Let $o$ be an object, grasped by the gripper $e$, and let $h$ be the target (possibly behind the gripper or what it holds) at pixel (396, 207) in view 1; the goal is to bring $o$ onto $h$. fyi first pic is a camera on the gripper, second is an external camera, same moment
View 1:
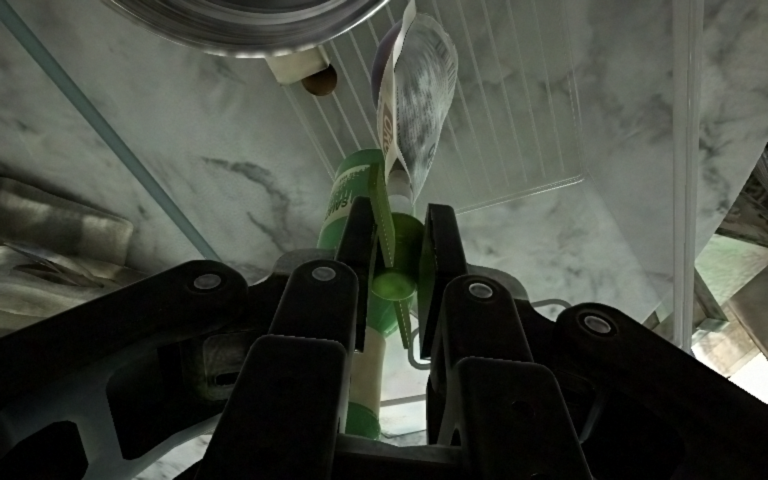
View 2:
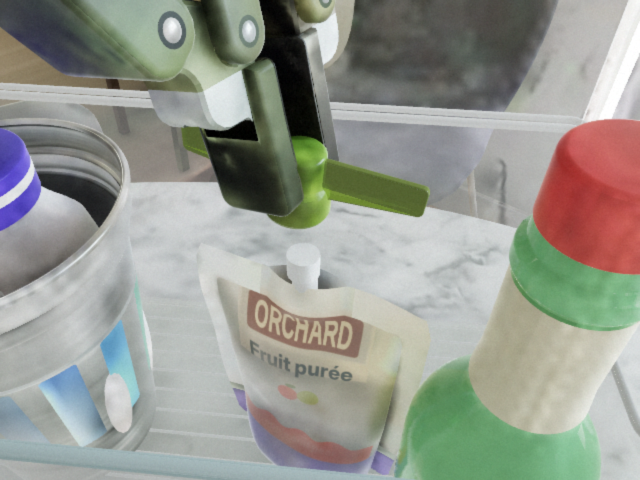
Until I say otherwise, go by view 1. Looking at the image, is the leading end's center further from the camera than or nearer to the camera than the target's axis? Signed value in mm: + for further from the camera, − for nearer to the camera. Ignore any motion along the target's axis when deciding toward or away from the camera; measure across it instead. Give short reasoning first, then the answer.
View 1: leading end at (396,230), target at (396,207)
View 2: leading end at (295,211), target at (303,254)
Let g be the gap along the axis, d the offset away from view 1's camera, and s the offset to the right in view 1
s ≈ 0.4 mm
In view 1 it looks 6.6 mm out along the axis: 0.59 g + 0.81 d = 6.6
In view 2 it looks 11.6 mm out along the axis: 0.72 g - 0.35 d + 0.59 s = 11.6
Solving: g = 14.6 mm, d = -2.5 mm
So: -2.5

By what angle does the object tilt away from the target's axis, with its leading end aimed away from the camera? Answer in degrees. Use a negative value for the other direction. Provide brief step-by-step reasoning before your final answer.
If it were straight, the object would be seen about 39° from end-on
It's seen about 45° from end-on
Its back end leans 45 - 39 = 6° further from the camera, so its leading end points nearer to the camera
So: -6
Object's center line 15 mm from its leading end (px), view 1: (393,270)
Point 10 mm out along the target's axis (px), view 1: (395,227)
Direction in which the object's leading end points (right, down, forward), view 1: [0.07, -0.71, 0.70]
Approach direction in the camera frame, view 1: [0.06, -0.65, 0.76]
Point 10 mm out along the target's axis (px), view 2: (303,227)
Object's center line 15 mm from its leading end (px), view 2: (299,167)
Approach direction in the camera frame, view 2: [-0.02, 0.74, 0.67]
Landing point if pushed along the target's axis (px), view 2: (296,250)
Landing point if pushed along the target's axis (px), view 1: (398,201)
